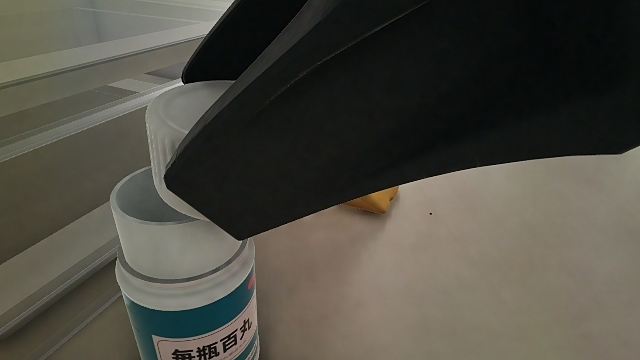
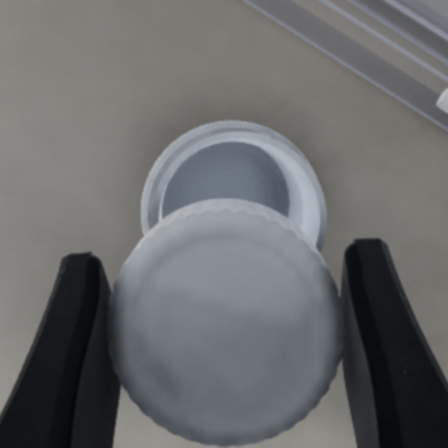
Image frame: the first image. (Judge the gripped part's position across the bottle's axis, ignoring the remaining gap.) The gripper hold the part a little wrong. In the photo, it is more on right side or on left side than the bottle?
Right side

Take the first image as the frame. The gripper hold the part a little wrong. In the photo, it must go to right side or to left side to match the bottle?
Left side

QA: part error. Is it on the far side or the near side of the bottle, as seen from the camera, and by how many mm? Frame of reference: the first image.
Near side, 5 mm

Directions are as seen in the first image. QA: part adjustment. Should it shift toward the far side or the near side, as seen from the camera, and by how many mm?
Far side, 5 mm

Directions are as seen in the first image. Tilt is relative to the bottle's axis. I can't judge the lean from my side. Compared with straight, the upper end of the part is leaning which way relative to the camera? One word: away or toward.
toward

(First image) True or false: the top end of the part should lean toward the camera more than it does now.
False

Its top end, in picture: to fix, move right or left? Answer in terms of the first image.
left
